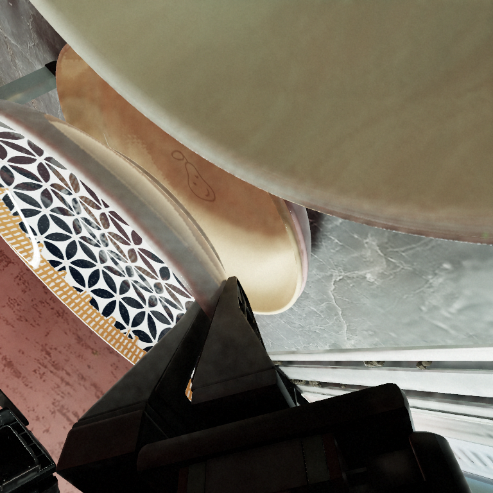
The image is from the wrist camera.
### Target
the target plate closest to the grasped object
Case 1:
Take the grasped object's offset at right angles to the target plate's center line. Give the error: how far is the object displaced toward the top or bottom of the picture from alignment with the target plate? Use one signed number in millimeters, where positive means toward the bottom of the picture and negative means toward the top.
+5.2 mm

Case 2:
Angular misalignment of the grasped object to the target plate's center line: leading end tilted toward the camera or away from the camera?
Away

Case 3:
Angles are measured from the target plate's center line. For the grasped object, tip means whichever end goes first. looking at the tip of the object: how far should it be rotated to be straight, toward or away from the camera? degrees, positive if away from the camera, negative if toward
-5°

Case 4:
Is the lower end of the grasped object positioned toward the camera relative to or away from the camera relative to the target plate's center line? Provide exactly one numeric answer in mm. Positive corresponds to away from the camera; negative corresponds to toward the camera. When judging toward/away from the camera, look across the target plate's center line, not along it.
-10.8

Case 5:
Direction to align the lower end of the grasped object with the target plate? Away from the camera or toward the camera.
Away

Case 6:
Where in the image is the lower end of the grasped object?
(142, 237)

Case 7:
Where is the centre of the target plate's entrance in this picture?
(169, 202)

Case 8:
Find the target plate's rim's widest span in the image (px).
334

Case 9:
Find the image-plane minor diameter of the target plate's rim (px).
130

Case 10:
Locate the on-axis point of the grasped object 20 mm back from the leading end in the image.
(116, 260)

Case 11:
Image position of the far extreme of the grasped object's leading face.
(116, 258)

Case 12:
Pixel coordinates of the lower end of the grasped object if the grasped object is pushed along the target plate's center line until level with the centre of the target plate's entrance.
(180, 204)

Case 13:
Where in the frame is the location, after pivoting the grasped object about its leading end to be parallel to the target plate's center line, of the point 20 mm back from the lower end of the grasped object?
(115, 260)

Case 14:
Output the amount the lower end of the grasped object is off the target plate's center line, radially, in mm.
12.0
